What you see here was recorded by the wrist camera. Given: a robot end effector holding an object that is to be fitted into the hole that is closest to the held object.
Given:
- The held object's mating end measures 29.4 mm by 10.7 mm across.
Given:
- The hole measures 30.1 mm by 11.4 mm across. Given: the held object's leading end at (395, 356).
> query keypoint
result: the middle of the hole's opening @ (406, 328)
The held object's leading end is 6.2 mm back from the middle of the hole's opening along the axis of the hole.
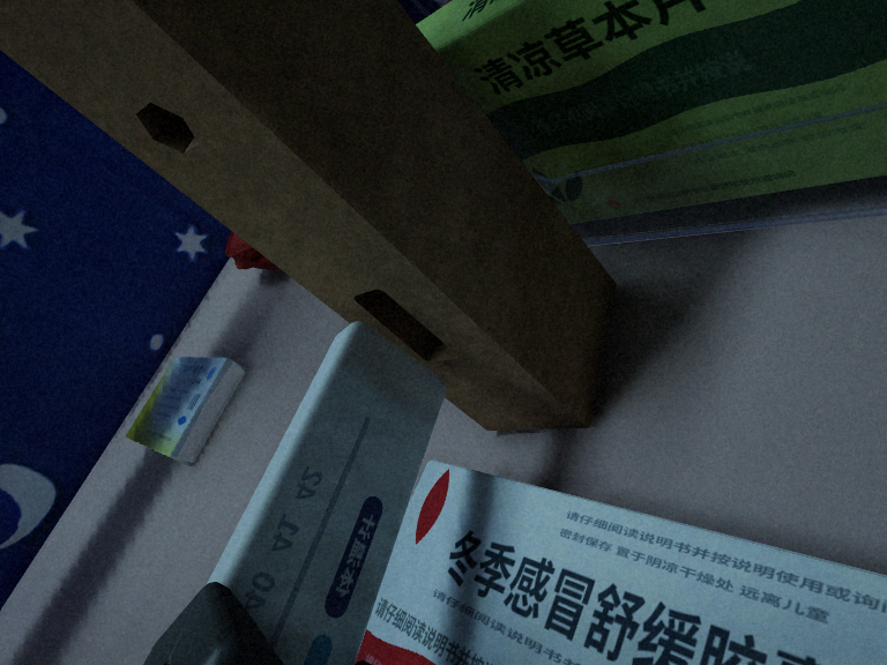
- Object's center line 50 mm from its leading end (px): (311, 555)
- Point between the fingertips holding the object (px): (271, 654)
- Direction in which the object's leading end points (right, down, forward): [0.27, -0.73, 0.62]
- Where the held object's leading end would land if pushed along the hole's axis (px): (403, 334)
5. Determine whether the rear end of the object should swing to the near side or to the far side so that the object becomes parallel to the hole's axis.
Far side
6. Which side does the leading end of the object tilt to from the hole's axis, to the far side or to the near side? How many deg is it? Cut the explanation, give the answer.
Far side, 10 degrees
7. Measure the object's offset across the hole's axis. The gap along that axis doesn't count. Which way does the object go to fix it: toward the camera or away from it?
Toward the camera, 4 mm.
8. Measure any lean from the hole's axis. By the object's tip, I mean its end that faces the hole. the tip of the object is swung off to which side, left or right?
right
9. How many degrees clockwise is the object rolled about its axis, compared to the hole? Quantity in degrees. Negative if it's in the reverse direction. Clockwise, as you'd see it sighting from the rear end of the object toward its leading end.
-12
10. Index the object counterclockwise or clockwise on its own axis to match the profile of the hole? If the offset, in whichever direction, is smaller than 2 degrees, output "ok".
Clockwise
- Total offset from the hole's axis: 4 mm
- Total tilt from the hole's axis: 10 degrees
